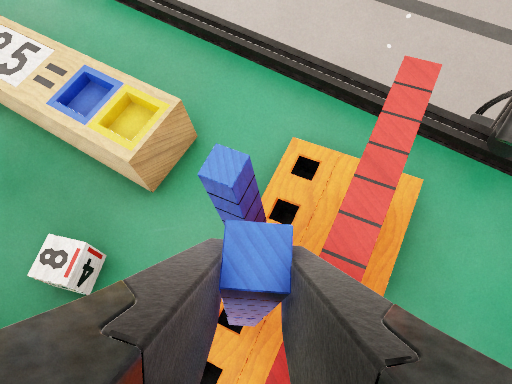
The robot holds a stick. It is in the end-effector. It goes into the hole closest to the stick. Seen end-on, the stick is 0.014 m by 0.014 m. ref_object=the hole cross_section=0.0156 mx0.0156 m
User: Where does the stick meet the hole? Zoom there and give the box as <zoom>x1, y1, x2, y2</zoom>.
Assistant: <zoom>190, 270, 290, 370</zoom>
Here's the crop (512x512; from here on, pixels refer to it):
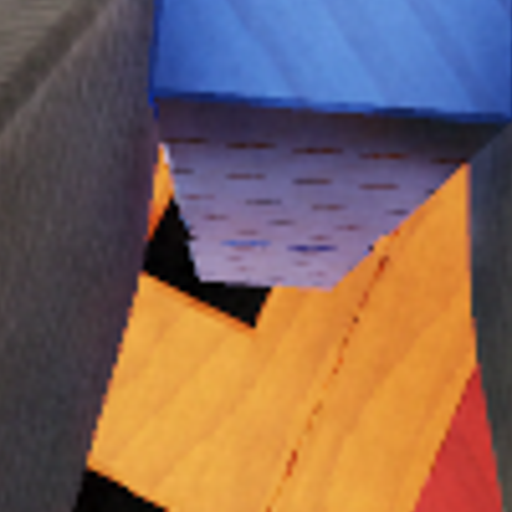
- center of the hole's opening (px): [223, 233]
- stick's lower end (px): [270, 214]
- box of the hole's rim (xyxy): [128, 137, 318, 334]
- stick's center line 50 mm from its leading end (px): [283, 164]
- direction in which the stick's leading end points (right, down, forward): [-0.05, 0.37, 0.93]
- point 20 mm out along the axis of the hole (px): [190, 203]
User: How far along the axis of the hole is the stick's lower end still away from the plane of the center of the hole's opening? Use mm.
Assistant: Unclear when looking along the axis: about 1 to 26 mm. A side view would settle it.
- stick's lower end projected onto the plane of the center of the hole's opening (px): [300, 246]
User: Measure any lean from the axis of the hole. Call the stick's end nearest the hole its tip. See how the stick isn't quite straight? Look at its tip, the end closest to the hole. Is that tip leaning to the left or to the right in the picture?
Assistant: Left
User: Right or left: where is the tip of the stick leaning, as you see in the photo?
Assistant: left
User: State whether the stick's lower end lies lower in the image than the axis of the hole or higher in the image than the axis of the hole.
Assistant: lower
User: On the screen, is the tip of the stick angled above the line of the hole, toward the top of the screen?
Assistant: Yes
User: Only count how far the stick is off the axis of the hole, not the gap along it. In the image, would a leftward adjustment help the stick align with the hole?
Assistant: Yes
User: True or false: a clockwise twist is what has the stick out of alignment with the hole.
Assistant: False
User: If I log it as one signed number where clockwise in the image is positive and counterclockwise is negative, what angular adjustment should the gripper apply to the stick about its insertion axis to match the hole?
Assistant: 22°
